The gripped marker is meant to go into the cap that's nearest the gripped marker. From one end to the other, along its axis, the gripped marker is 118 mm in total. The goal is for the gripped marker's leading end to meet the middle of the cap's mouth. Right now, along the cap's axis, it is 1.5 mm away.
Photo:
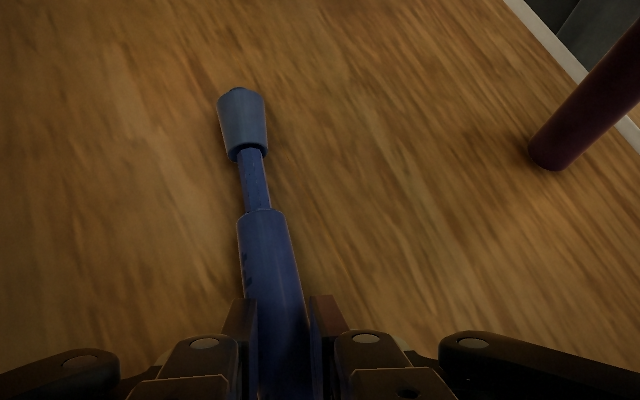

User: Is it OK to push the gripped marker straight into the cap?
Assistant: Yes. It's lined up and straight, so slide it straight in.

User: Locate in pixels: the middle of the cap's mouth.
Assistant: x=248, y=153

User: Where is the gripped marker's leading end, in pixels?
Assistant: x=249, y=154

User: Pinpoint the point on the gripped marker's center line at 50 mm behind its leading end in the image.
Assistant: x=272, y=288

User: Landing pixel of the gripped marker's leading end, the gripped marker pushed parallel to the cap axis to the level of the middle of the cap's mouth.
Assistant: x=248, y=151

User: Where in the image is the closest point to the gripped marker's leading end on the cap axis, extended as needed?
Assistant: x=248, y=157
